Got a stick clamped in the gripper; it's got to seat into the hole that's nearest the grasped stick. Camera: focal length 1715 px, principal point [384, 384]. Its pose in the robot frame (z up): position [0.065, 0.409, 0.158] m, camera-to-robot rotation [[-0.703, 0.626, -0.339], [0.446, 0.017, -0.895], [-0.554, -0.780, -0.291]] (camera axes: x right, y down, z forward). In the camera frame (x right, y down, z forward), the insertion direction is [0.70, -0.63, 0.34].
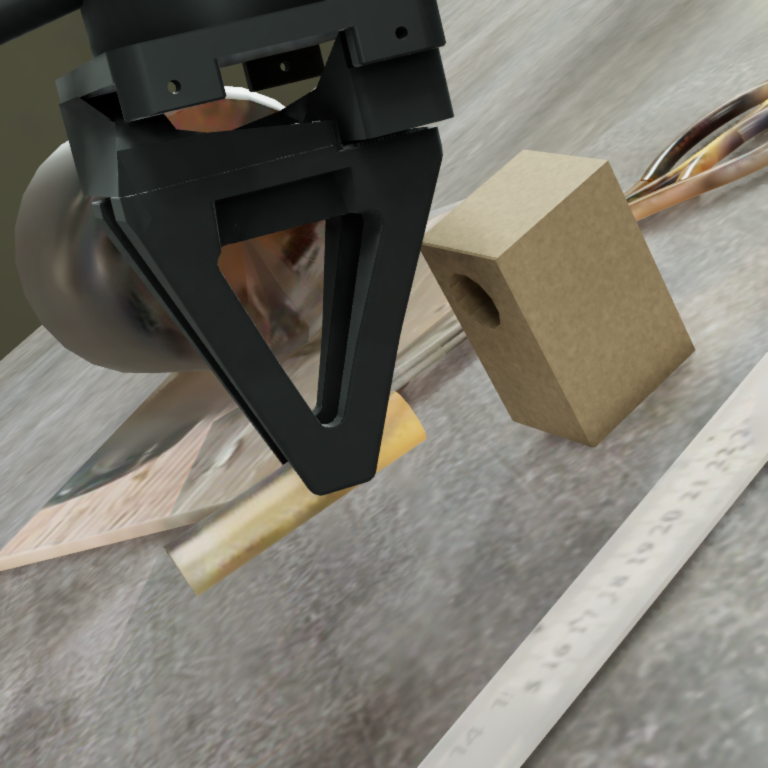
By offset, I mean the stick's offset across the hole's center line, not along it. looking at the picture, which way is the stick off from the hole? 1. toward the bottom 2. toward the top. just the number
1

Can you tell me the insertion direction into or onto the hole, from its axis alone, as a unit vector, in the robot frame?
[-1.00, 0.00, 0.00]

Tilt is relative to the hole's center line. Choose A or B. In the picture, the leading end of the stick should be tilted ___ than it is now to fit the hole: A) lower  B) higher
B

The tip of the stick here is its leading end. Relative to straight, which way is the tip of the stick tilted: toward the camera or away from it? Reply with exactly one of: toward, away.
toward

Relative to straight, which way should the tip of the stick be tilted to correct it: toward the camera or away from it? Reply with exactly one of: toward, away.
away

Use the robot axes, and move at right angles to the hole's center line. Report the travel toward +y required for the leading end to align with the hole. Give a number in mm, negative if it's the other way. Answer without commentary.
-6

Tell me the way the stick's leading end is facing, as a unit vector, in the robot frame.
[-0.98, 0.19, -0.07]

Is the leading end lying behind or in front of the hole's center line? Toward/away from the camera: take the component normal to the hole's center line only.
in front

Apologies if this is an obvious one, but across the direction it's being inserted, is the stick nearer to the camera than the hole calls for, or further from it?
nearer

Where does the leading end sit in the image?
[408, 414]

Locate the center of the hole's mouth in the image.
[474, 300]

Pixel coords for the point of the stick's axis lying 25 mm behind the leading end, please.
[318, 476]

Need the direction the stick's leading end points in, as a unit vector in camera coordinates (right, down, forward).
[0.81, -0.55, 0.18]

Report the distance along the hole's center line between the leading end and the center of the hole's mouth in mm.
32 mm

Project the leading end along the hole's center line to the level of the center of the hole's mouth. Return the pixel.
[505, 327]

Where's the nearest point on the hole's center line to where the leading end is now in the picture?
[377, 386]
